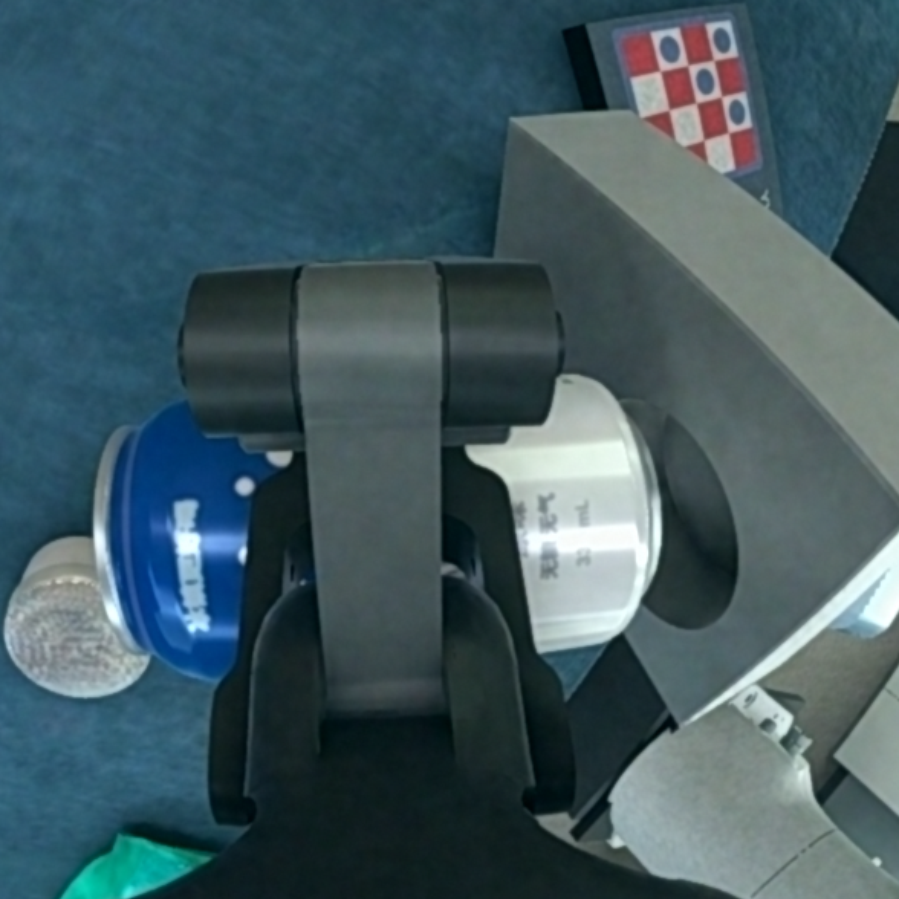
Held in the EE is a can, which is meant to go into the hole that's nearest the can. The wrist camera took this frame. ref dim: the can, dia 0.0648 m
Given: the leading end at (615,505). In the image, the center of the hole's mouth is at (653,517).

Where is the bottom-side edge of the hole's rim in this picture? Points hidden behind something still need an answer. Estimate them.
(695,629)
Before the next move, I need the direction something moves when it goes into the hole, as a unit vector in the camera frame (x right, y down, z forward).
[0.92, -0.28, 0.27]
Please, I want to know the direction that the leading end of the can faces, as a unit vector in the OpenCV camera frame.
[0.99, -0.06, 0.14]
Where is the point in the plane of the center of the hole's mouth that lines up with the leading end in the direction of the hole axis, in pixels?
(671,482)
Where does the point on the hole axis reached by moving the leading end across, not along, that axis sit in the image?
(600,540)
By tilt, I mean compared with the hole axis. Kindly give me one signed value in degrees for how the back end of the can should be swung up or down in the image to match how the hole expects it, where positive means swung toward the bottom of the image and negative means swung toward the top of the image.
+15°
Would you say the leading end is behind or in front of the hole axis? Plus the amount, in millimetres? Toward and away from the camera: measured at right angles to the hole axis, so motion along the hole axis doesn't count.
in front, 14.5 mm
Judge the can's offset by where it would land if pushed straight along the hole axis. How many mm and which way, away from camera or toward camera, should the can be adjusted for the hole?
14.5 mm away from the camera.
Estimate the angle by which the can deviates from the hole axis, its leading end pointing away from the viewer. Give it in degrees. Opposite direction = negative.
-4
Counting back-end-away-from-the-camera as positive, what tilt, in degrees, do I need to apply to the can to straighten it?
-4 degrees
